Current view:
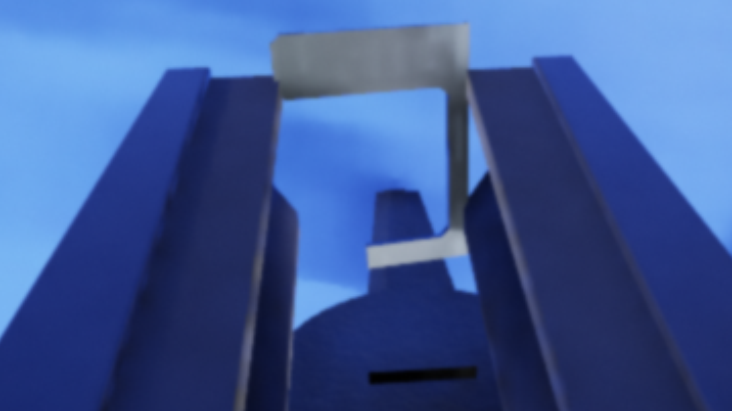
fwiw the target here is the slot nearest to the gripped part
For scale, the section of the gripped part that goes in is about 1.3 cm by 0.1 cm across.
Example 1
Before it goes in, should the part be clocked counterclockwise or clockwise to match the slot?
clockwise
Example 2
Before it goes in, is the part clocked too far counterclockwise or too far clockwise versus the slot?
counterclockwise
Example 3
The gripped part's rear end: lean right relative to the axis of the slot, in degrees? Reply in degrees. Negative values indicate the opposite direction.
-1
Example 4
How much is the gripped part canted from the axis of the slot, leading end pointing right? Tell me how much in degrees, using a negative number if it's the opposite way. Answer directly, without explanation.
+1
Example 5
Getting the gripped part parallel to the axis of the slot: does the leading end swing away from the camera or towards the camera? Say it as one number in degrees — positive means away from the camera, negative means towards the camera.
+4
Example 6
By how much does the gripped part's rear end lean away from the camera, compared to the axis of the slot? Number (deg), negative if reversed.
+4
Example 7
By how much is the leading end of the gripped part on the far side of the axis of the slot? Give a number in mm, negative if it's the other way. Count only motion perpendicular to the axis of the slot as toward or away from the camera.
+4.8
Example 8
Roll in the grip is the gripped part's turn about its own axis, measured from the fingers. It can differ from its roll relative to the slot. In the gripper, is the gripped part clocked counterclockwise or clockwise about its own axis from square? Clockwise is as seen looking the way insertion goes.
counterclockwise
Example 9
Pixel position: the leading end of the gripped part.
(417, 259)
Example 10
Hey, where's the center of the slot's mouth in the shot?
(423, 375)
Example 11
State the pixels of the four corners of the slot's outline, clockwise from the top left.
(368, 372), (476, 366), (479, 377), (369, 384)
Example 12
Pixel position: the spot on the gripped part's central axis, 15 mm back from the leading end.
(415, 147)
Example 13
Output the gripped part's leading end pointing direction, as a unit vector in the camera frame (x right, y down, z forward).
[0.01, 0.89, 0.45]
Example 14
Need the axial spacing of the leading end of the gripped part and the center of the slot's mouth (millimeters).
14.8
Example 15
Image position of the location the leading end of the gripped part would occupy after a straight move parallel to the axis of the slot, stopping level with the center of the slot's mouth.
(417, 352)
